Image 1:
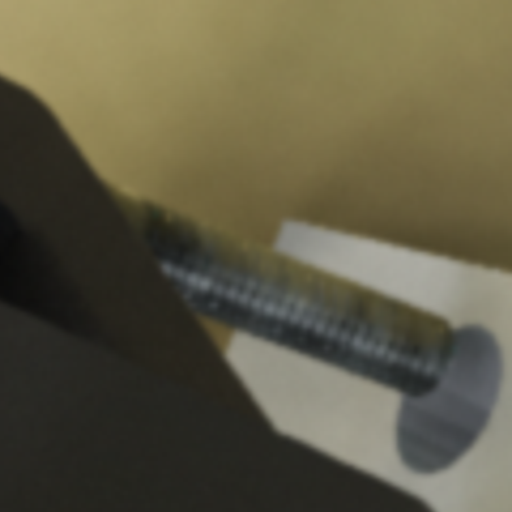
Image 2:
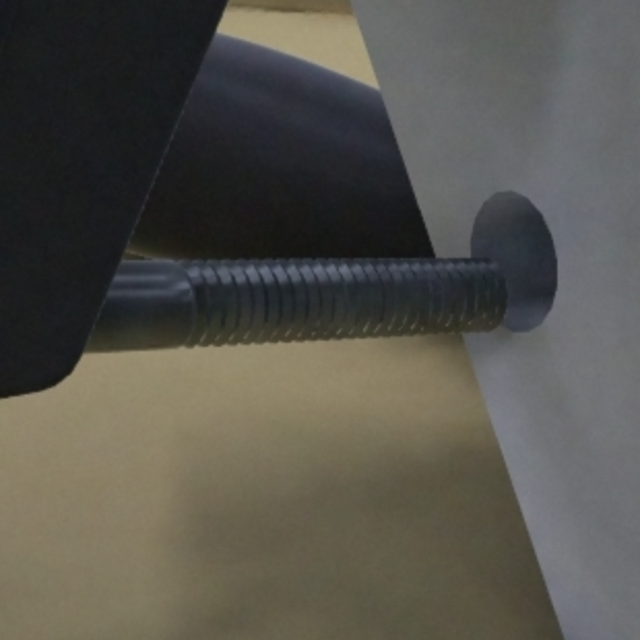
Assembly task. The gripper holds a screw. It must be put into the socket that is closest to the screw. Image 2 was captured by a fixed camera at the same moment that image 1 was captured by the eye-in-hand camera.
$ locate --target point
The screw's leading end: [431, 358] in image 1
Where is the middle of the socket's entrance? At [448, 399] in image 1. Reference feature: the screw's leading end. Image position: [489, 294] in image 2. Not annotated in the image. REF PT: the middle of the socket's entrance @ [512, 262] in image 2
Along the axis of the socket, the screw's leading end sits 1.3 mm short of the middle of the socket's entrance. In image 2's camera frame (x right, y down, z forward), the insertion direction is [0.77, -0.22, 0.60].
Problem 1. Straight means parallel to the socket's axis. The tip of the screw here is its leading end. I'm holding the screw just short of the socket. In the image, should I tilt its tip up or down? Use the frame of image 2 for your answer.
Up
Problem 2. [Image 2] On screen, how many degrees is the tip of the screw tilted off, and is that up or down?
6°, down
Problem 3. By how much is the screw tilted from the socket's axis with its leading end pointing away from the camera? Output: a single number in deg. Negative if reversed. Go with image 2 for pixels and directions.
3
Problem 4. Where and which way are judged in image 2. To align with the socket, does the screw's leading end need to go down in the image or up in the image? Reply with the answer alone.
up
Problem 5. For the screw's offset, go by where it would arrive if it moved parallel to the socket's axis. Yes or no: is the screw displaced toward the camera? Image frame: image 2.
No
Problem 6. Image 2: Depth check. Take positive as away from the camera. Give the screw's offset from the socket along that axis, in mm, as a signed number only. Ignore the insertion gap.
+1.4
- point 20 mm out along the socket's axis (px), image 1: [170, 262]
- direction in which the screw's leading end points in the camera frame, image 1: [0.80, 0.31, 0.51]
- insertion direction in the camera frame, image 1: [0.81, 0.40, 0.43]
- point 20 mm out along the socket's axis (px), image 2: [240, 304]
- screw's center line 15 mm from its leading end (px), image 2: [295, 300]
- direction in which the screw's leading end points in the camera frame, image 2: [0.75, -0.12, 0.65]
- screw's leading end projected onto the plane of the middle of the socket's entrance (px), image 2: [504, 292]
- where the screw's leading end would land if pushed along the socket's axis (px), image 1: [448, 366]
